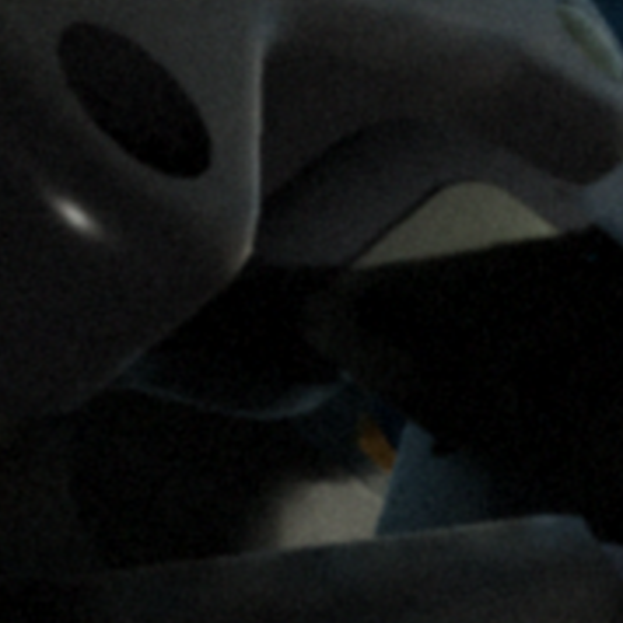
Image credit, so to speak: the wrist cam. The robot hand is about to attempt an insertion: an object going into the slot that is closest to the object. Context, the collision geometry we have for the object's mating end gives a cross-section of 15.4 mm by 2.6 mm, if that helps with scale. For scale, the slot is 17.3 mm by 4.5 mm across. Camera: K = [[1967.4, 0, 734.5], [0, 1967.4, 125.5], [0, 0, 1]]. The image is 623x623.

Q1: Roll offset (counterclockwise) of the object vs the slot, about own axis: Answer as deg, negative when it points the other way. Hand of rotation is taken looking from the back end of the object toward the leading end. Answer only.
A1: -10

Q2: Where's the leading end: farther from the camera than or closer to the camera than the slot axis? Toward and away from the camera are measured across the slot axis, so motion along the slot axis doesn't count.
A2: closer
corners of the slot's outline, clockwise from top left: [370, 417], [506, 528], [497, 558], [358, 445]
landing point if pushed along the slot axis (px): [395, 464]
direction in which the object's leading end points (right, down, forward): [-0.74, 0.51, 0.44]

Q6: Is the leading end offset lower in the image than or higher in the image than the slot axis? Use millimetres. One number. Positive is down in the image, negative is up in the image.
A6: -4.0

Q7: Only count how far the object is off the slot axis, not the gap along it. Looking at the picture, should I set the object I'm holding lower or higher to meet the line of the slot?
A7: lower
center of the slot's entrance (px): [434, 488]

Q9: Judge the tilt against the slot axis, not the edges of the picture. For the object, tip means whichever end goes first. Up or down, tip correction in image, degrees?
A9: Down 5°
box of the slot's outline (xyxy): [358, 417, 506, 558]

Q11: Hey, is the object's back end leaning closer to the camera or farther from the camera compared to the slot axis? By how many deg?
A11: 4 degrees closer

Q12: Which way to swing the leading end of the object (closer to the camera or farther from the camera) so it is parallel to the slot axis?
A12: closer
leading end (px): [406, 454]
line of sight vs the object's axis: 51 degrees
